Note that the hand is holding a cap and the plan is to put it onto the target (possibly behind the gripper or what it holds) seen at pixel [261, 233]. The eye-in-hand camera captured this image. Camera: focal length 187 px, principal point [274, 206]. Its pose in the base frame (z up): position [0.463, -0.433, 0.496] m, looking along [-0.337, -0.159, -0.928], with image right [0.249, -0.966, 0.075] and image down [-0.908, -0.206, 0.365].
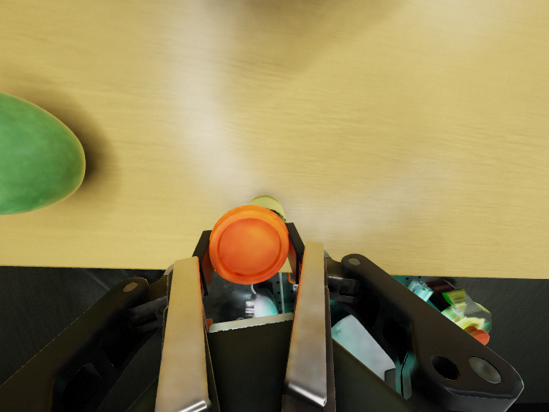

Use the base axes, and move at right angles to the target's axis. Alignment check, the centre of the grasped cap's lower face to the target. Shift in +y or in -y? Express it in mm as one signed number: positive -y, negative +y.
9
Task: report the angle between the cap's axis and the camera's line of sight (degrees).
27°
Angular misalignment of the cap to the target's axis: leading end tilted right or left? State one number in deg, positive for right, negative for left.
-1
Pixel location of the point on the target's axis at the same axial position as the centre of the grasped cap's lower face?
[261, 252]
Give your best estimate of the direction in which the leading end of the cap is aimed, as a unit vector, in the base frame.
[-0.11, 0.00, -0.99]
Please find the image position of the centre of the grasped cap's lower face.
[249, 244]
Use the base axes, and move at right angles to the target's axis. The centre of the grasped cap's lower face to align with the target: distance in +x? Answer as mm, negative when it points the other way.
-5
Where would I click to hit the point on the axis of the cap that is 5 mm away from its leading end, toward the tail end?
[249, 247]
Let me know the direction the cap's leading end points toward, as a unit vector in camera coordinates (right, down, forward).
[-0.10, -0.26, 0.96]
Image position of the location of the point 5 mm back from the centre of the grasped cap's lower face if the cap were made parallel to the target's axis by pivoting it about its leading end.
[249, 248]
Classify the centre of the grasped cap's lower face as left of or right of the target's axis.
left
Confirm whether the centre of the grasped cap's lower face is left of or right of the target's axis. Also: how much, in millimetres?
left, 8 mm
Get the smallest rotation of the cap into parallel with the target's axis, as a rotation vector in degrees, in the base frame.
[0, -6, 0]
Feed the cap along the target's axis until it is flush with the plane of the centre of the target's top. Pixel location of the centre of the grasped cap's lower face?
[251, 226]
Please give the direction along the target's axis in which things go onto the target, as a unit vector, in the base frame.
[0.00, 0.00, -1.00]
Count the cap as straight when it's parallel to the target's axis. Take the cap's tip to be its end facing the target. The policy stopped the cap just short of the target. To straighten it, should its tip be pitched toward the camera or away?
Its tip should be pitched toward the camera.
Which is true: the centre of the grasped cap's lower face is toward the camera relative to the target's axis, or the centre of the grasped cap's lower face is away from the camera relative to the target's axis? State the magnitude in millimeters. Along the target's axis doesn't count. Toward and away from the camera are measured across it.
toward, 6 mm
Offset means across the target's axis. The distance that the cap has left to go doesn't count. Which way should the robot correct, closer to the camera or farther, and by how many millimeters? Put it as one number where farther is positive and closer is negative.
+6 mm
